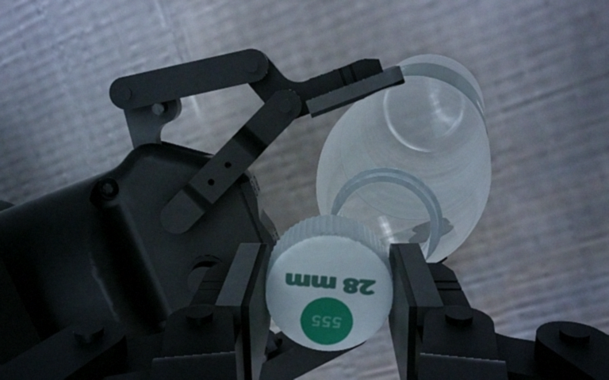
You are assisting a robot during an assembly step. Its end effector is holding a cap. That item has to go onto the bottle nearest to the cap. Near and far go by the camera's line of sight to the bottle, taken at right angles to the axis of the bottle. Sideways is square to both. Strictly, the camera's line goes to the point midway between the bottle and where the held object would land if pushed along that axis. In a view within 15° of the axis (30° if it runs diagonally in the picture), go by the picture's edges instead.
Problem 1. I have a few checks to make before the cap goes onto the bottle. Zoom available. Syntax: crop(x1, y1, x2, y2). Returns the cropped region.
crop(150, 70, 460, 380)
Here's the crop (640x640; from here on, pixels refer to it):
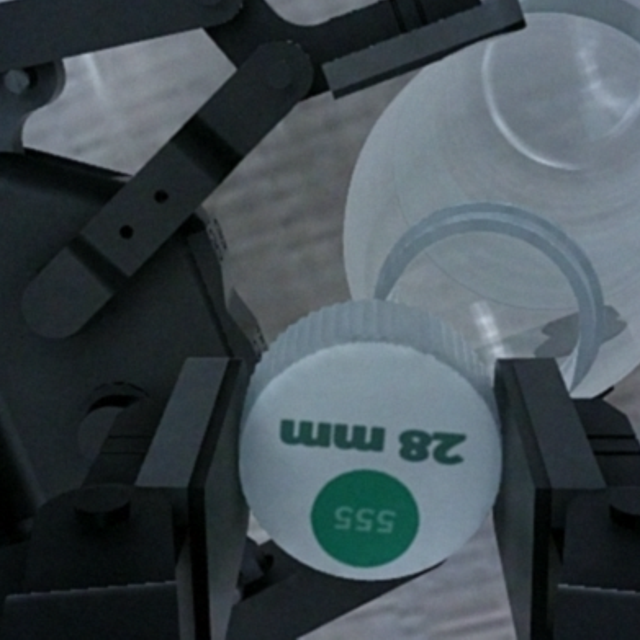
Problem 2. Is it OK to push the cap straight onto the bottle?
No. Tilt the cap's tail end 11 degrees to the left and 5 degrees further from the camera, pivoting on its leading end. Shift the cap 8.1 mm to the right and 8.7 mm nearer to the camera. Then push it straight on.
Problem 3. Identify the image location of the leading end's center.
(370, 417)
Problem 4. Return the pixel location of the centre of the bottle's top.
(471, 355)
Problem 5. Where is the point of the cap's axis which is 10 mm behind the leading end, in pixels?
(370, 451)
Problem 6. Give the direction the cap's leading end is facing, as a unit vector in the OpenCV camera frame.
[0.03, -0.26, 0.96]
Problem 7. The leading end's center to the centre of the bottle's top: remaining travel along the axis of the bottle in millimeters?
11.3 mm
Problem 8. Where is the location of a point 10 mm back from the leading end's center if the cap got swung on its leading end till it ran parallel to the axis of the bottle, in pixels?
(352, 451)
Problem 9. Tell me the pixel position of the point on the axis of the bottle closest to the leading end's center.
(459, 387)
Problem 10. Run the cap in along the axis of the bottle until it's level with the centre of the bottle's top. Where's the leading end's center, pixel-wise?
(388, 384)
